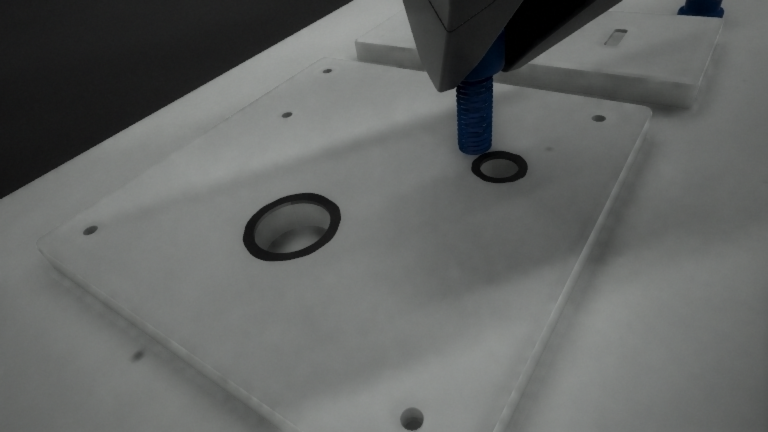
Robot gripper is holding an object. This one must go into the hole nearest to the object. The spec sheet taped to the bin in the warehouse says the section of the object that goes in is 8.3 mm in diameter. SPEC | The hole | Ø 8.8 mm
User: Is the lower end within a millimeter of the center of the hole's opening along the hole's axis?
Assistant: yes
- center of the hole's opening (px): (499, 166)
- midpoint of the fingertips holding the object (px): (464, 70)
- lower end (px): (474, 145)

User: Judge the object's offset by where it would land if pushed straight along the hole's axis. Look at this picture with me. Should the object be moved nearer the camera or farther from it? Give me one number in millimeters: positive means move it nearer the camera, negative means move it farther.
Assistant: +8.3 mm

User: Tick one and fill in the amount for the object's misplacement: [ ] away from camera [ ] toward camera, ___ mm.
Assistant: Away from camera, 8.3 mm
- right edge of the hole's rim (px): (519, 166)
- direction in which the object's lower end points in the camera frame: [0.13, 0.75, 0.64]
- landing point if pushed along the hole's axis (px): (474, 147)
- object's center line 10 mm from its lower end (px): (474, 109)
